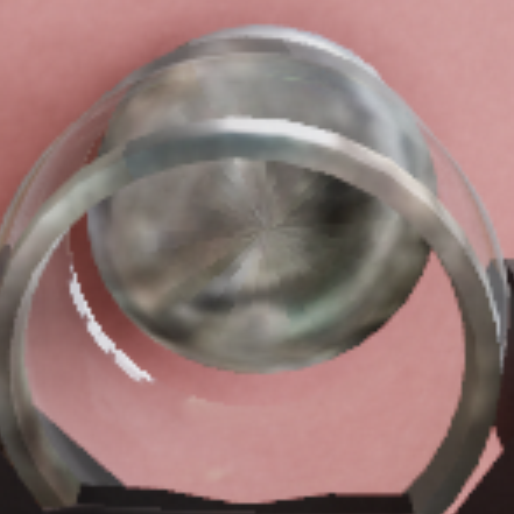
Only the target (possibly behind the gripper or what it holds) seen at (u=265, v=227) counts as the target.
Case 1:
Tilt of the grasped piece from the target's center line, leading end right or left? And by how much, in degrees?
3° right
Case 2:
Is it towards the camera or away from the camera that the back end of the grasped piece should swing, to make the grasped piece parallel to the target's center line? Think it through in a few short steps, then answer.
If it were straight, the grasped piece would be seen about 22° from end-on
It's seen about 17° from end-on
Its back end leans 22 - 17 = 5° towards the camera, so its leading end points away from the camera
So: Away
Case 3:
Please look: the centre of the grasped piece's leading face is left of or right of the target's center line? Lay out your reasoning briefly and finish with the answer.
Leading end at (251, 241), target at (265, 227)
Gap along the axis ≈ 6.5 mm
Pushed straight on, it lands at (250, 228)
Its miss has a component of 15.2 px left
Scale that way ≈ 5.25 px/mm
Offset = 15.2 / 5.25 = 2.9 mm
So: Left
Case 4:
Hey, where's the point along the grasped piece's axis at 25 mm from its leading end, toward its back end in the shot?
(248, 287)
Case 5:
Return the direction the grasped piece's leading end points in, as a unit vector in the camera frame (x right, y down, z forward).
[0.00, -0.25, 0.97]
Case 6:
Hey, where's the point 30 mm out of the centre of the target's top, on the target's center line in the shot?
(276, 293)
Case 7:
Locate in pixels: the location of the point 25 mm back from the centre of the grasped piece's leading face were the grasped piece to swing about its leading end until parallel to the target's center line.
(259, 298)
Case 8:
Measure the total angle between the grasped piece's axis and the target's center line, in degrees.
6
